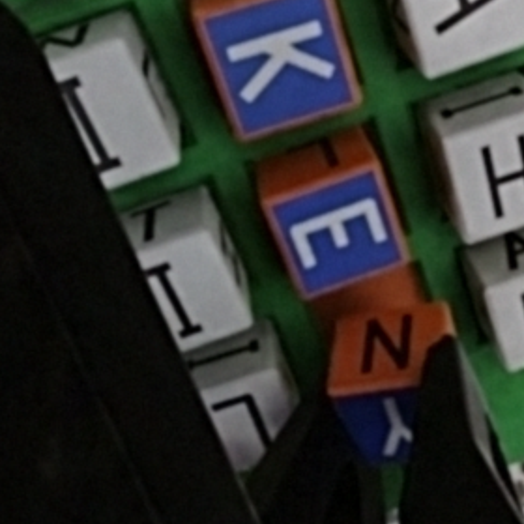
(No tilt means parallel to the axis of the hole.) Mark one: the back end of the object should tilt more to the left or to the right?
right

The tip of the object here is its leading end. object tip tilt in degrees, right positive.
18

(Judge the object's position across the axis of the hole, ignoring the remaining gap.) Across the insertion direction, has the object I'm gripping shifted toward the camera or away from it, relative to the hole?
It has shifted toward the camera.

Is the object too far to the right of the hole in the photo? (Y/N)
Y

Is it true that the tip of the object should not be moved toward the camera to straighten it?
Yes

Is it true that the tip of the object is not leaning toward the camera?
No

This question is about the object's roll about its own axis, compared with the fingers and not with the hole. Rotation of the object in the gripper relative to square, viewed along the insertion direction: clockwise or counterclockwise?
Clockwise

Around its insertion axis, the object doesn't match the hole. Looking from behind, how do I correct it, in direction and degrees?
Counter-clockwise by 2°

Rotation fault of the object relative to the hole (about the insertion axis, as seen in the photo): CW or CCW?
CW

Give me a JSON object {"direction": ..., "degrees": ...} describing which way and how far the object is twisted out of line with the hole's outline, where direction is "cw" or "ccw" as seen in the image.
{"direction": "cw", "degrees": 2}
